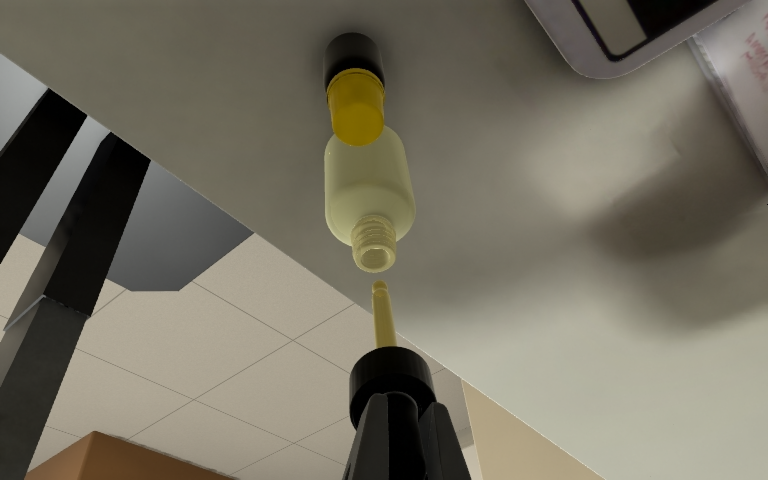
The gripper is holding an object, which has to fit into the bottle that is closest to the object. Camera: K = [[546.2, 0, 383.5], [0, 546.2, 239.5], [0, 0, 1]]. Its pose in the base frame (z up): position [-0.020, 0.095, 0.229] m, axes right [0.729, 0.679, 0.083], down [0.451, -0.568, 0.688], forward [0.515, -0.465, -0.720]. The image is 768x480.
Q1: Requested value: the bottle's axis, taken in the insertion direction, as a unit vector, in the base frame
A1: [0.00, 0.00, -1.00]
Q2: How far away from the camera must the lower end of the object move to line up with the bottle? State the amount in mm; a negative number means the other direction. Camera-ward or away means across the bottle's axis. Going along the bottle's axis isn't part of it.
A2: -0.3
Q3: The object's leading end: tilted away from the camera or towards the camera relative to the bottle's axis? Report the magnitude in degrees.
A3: away, 22 degrees
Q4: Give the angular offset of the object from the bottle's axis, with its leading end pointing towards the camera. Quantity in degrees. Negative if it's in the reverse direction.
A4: -22
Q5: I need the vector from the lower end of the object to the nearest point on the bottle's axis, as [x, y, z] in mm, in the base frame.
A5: [-0.5, -0.2, 0.0]
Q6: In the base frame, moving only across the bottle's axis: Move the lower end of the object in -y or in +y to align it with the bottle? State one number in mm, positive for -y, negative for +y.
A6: 0.2
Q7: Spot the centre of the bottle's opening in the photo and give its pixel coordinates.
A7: [375, 259]
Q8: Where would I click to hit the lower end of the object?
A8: [379, 284]
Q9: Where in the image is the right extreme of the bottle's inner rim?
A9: [389, 257]
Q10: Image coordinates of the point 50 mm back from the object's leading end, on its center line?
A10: [387, 357]
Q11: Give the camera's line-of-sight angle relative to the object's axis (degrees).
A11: 26 degrees
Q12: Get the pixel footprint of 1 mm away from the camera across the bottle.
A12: 1.7
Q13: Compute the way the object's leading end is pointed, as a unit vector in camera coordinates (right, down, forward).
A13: [-0.06, -0.36, 0.93]
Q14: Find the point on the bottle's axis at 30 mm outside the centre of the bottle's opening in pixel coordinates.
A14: [381, 317]
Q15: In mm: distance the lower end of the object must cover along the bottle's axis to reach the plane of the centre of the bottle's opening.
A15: 13.8 mm
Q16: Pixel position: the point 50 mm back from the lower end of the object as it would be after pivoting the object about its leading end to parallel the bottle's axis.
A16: [391, 401]
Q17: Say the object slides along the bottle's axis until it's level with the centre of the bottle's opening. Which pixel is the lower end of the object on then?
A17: [376, 259]
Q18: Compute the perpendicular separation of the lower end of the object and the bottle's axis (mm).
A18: 0.6 mm
